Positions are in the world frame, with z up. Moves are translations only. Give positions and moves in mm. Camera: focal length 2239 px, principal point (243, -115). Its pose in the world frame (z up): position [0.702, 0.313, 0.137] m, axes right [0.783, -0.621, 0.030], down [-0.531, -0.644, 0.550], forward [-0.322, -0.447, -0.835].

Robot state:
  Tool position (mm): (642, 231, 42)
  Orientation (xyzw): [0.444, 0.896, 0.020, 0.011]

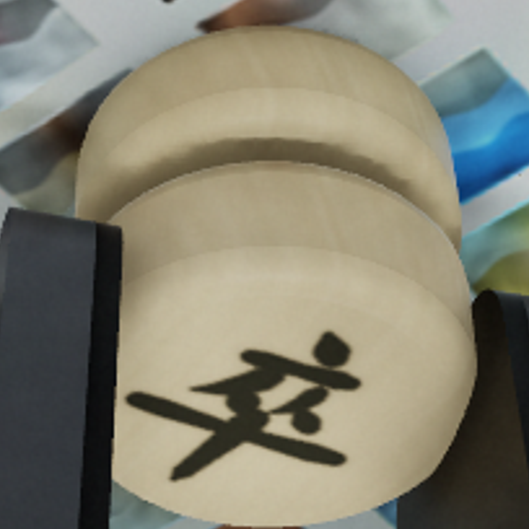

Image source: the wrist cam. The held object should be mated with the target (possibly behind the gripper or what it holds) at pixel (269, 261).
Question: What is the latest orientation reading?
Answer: [0.444, 0.896, 0.020, 0.011]
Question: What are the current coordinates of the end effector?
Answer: (642, 231, 42)
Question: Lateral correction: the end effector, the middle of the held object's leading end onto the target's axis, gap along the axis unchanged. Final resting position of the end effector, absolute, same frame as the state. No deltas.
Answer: (642, 231, 42)
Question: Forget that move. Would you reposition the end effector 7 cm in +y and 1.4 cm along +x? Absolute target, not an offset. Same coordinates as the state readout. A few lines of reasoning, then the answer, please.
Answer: Now at (642, 231, 42)
Move by (14, 70, 0)
x: 642 + 14 = 656
y: 231 + 70 = 301
z: 42 + 0 = 42
So: (656, 301, 42)
